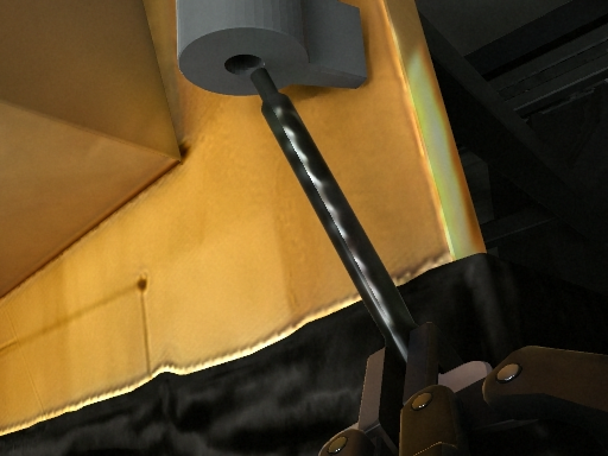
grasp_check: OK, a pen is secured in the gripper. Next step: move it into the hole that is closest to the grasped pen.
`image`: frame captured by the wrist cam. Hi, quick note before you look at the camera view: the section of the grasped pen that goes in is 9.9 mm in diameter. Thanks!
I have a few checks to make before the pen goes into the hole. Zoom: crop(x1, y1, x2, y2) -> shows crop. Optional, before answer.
crop(170, 40, 310, 180)
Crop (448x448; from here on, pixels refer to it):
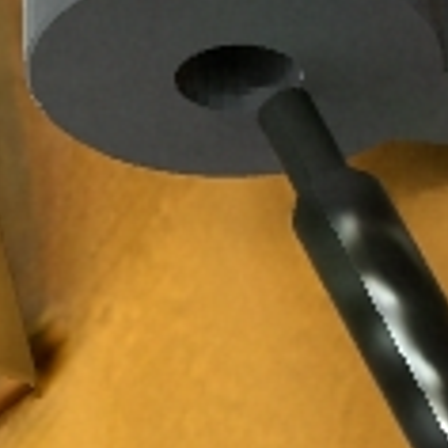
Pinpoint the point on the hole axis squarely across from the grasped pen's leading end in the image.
[240, 111]
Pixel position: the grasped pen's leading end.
[283, 108]
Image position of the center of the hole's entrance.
[238, 79]
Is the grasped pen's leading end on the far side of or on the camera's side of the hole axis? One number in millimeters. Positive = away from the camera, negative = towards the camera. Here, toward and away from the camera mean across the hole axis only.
-0.3
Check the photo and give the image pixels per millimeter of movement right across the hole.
9.9
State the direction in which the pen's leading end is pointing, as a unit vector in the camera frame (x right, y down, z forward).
[-0.44, -0.83, 0.34]
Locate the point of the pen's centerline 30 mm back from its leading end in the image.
[411, 342]
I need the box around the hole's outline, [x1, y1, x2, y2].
[174, 44, 302, 111]
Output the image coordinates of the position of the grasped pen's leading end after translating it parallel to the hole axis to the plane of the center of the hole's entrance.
[281, 76]
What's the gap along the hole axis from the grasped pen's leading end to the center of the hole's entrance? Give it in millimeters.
3.7 mm
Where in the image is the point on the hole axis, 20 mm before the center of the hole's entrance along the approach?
[248, 259]
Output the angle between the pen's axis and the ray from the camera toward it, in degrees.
56°
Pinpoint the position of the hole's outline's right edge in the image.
[302, 76]
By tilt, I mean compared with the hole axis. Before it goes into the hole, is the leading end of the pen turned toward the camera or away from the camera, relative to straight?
away
